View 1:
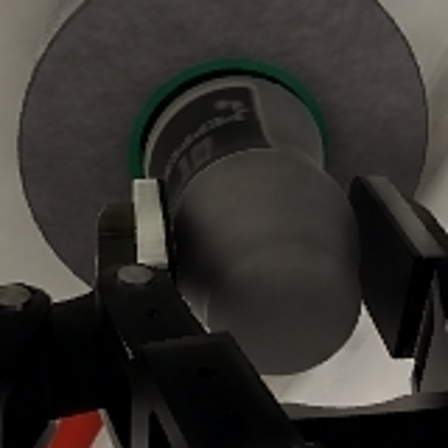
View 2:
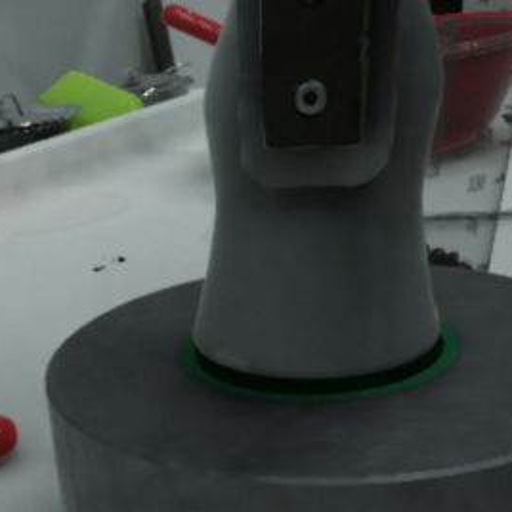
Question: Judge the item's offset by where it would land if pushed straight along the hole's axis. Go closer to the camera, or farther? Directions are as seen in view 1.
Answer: Closer.
